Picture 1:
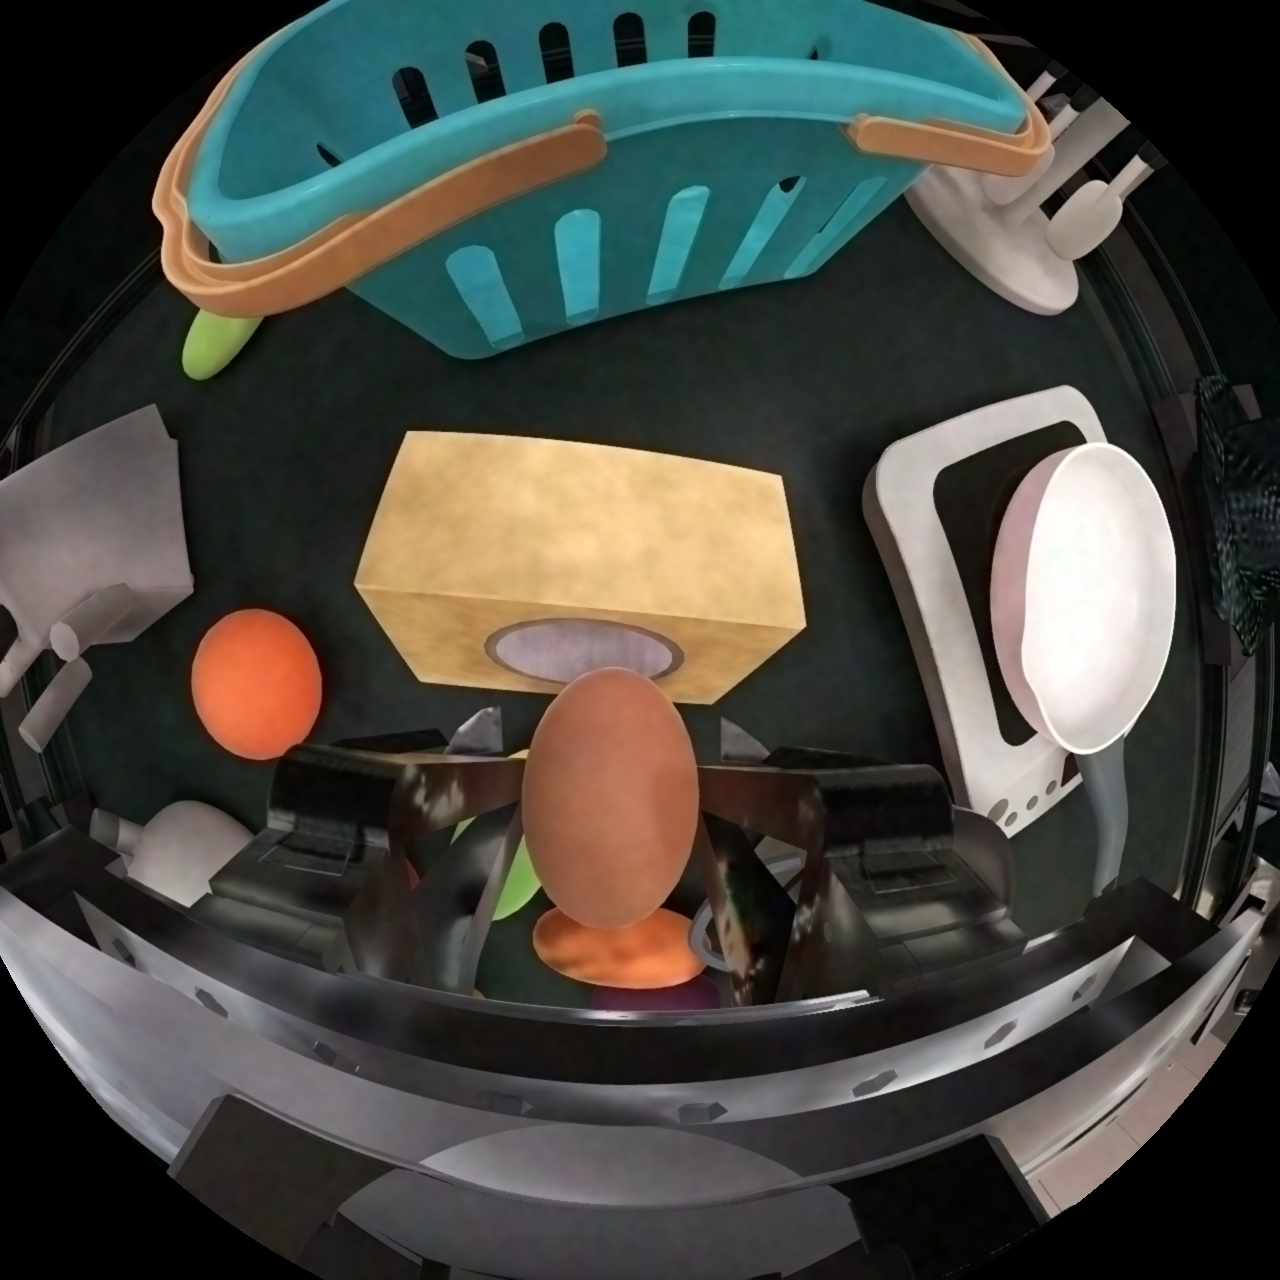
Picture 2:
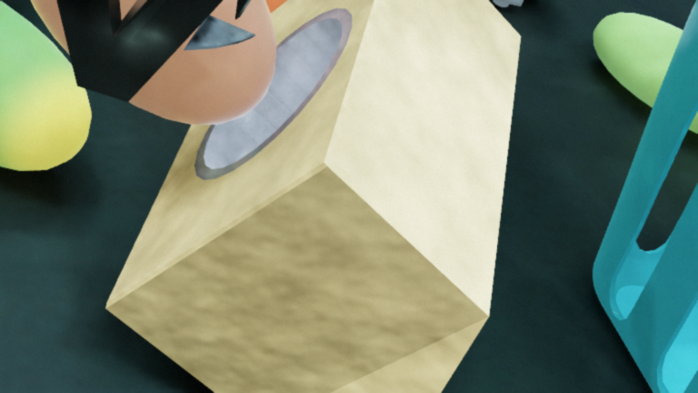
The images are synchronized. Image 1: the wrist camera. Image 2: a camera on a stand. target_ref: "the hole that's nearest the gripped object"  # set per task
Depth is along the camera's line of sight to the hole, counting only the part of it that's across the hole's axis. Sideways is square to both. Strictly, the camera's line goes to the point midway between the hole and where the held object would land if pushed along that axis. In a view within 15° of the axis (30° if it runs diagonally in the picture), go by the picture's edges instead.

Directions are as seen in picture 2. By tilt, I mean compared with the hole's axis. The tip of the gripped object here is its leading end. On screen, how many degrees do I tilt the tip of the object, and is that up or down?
3.1°, up
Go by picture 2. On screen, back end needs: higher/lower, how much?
Lower, 3.1°
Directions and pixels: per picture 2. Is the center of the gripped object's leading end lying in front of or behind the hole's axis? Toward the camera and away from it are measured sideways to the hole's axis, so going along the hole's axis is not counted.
in front
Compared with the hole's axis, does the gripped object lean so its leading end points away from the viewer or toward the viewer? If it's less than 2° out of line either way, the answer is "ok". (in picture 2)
ok
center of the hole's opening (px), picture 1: x=583, y=658
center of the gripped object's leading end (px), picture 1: x=615, y=670
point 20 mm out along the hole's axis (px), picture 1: x=579, y=737
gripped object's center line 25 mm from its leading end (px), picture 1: x=612, y=770
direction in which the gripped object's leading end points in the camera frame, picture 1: [0.02, -0.90, 0.44]
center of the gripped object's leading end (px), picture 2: x=254, y=103
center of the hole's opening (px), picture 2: x=271, y=91
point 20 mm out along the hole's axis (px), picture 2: x=203, y=27
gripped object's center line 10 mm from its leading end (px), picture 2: x=222, y=69
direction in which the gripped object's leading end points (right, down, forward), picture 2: [0.63, 0.66, 0.40]
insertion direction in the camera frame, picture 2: [0.68, 0.63, 0.38]
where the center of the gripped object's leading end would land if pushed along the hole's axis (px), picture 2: x=264, y=112
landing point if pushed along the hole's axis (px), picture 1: x=616, y=660
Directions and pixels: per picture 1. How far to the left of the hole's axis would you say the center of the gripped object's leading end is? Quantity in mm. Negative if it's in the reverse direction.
-8.1
